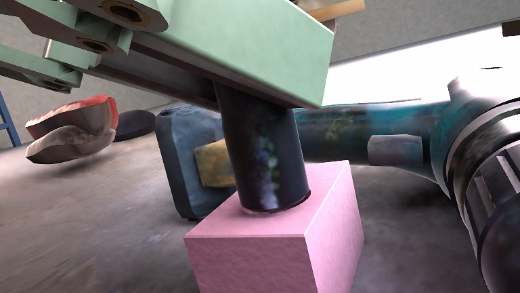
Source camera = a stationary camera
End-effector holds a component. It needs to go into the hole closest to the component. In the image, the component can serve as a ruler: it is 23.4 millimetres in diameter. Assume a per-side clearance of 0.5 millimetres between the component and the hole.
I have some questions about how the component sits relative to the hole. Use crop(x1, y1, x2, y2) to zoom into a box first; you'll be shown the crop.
crop(180, 60, 370, 250)
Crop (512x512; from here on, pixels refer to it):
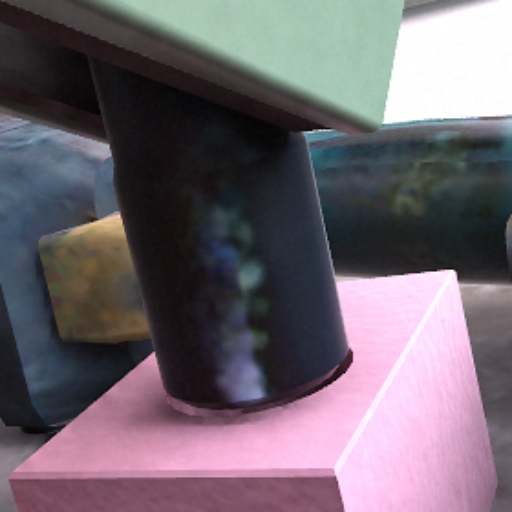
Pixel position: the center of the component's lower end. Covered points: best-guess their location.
[257, 374]
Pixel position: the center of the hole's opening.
[259, 373]
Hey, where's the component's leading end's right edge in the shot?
[350, 353]
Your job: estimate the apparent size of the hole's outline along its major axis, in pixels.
192 px
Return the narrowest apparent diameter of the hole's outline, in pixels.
68 px
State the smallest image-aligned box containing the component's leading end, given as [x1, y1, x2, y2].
[165, 338, 351, 415]
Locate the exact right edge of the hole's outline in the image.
[352, 349]
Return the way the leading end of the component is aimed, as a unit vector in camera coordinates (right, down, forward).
[0.22, 0.96, 0.19]
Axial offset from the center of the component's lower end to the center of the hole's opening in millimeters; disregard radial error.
1.2 mm
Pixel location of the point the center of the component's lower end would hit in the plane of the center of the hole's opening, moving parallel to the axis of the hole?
[260, 383]
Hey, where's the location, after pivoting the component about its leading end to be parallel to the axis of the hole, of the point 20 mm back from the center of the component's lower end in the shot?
[219, 221]
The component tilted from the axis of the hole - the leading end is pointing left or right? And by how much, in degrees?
left, 1.4°
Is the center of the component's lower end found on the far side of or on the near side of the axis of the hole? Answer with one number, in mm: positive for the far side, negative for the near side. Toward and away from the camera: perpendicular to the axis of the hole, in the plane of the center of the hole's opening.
-3.5
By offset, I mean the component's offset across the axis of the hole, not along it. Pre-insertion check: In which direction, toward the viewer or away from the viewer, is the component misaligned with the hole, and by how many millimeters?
Toward the viewer, 3.5 mm
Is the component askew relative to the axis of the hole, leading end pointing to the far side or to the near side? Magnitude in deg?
near side, 0.4°
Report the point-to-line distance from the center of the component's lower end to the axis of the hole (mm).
3.5 mm
